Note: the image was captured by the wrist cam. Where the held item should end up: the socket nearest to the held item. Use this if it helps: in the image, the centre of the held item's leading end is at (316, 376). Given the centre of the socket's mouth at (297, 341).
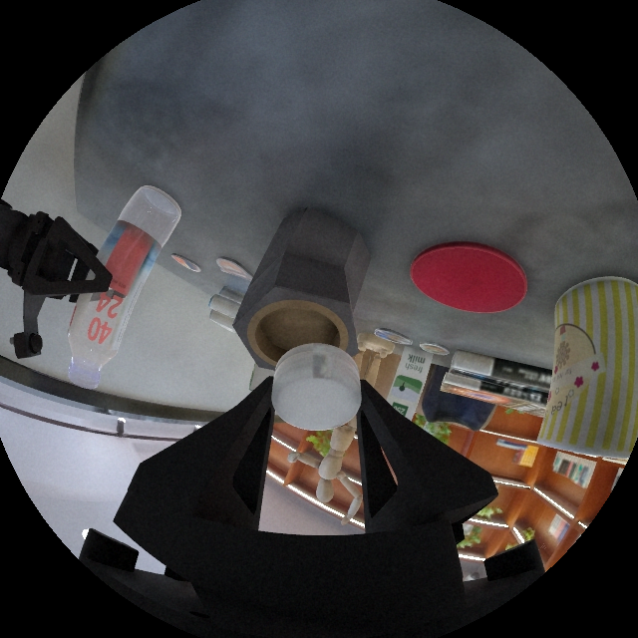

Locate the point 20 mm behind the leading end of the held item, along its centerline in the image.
(316, 406)
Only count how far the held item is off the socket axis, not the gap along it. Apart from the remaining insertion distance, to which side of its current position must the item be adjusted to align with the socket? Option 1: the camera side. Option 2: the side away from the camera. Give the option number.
1
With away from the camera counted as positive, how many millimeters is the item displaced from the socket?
6.1 mm
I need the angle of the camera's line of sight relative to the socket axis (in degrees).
46 deg
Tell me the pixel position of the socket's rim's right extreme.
(340, 343)
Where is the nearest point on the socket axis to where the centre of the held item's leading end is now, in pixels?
(294, 368)
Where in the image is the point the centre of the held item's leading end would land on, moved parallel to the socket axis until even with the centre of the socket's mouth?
(317, 349)
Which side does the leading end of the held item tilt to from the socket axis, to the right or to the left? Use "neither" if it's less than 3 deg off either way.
neither
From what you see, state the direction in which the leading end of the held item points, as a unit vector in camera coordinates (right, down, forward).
[0.00, -0.45, 0.89]
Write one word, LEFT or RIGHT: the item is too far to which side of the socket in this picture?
RIGHT
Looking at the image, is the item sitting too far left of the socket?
No
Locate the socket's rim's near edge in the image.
(297, 307)
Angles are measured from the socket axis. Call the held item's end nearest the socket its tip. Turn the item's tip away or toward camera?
toward
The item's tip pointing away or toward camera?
away
